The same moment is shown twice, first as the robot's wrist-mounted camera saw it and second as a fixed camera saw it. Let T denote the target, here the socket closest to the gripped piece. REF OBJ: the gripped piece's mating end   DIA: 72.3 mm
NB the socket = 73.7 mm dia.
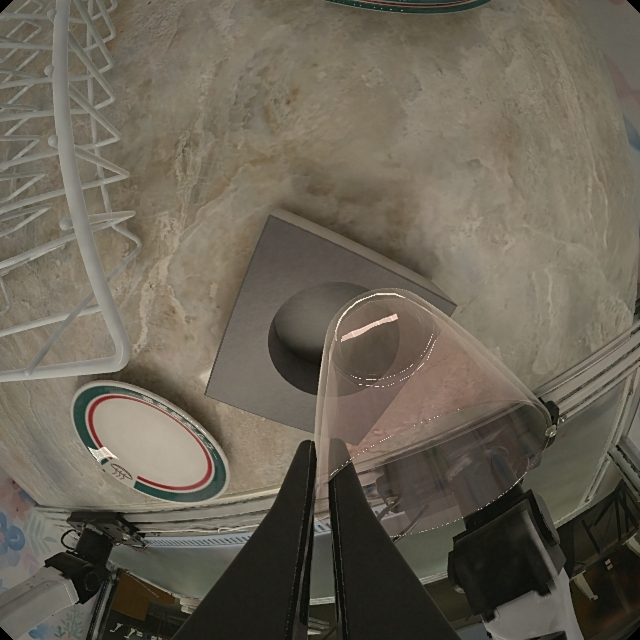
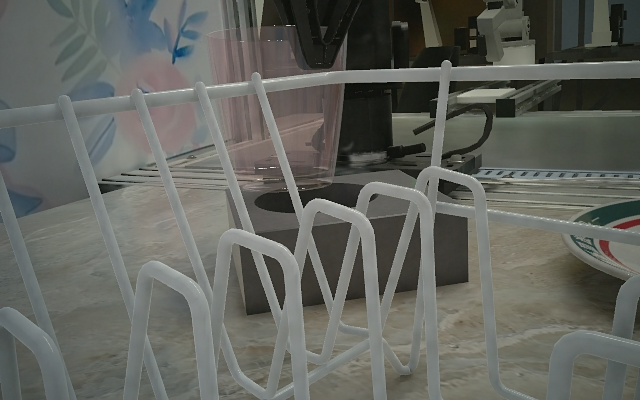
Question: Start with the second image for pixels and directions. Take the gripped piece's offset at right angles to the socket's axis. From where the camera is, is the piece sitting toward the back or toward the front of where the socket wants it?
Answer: back
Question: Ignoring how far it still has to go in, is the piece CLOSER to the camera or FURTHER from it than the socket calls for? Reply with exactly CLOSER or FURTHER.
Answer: FURTHER
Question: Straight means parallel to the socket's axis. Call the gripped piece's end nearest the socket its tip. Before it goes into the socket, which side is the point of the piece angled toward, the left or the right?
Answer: It's angled toward the left.
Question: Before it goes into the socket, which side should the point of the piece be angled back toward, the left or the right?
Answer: It should be angled back toward the right.
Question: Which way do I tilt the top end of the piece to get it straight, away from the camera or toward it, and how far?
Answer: Toward the camera, 4.7 degrees
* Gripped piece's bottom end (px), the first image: (381, 339)
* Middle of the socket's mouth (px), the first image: (334, 345)
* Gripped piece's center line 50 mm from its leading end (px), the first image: (409, 405)
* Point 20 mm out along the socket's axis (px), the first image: (337, 365)
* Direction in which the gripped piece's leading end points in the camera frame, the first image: [-0.07, -0.49, 0.87]
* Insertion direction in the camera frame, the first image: [-0.02, -0.43, 0.90]
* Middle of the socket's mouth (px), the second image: (316, 196)
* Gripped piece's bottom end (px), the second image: (283, 185)
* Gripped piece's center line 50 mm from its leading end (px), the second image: (280, 103)
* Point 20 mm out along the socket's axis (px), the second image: (313, 163)
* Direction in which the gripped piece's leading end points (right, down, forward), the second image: [0.04, 0.99, 0.16]
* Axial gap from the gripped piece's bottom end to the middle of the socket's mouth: 4.5 mm
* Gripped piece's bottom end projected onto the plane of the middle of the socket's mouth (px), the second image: (284, 192)
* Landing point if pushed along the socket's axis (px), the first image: (380, 335)
